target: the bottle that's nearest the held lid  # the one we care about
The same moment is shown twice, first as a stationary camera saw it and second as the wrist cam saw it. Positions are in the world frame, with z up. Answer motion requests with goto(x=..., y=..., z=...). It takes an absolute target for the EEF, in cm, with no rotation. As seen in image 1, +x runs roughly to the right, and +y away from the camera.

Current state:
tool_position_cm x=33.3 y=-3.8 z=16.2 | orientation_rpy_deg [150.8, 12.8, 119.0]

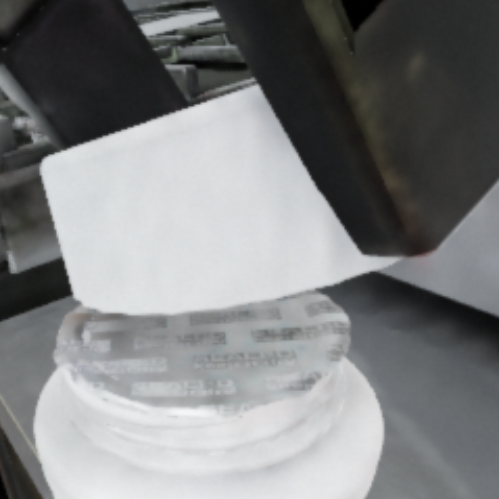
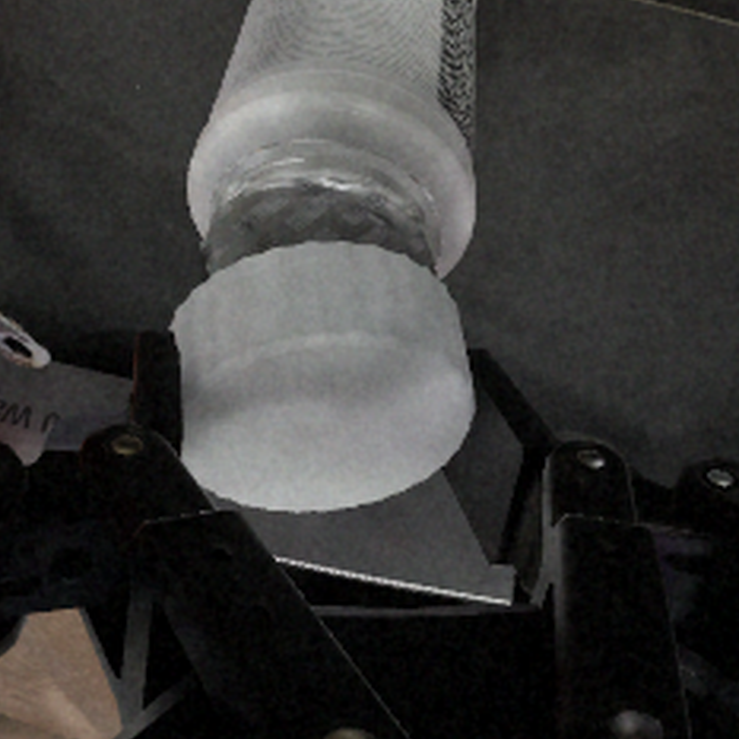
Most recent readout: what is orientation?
[150.8, 12.8, 119.0]
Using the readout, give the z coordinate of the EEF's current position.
16.2 cm
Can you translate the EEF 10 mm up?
goto(x=33.3, y=-3.8, z=17.2)
